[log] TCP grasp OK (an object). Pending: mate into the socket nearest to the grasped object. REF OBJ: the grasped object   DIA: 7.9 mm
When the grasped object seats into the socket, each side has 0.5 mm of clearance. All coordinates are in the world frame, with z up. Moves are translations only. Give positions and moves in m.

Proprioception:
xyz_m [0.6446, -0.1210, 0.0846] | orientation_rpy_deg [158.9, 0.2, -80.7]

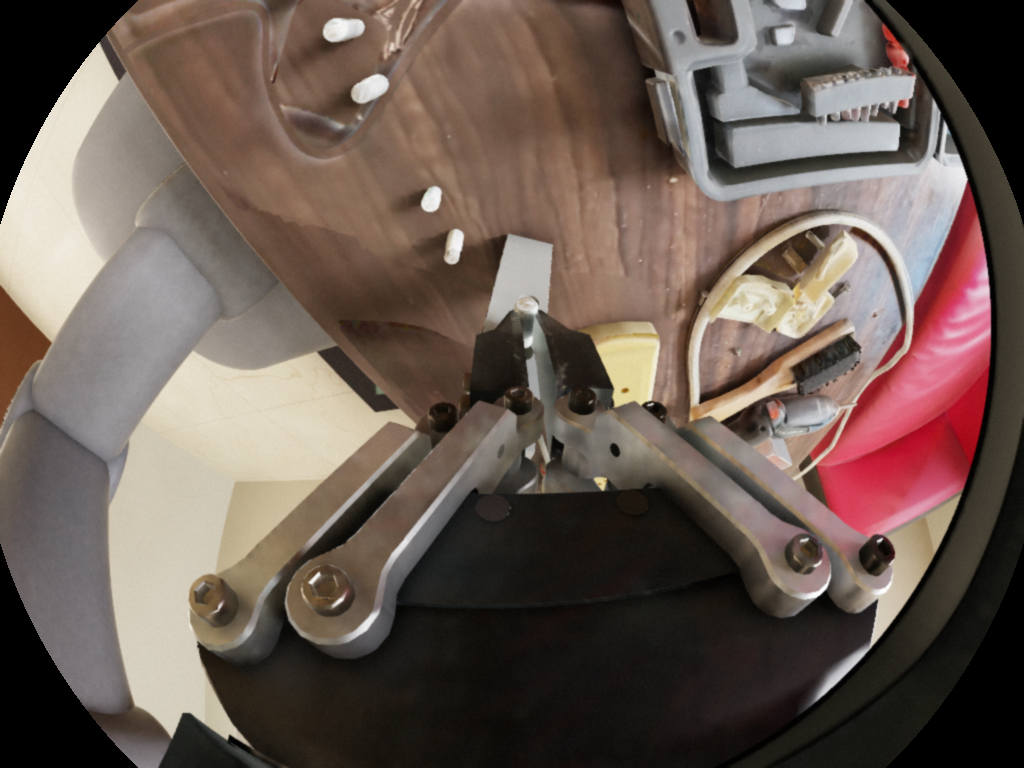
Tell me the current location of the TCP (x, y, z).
[0.6446, -0.1210, 0.0846]
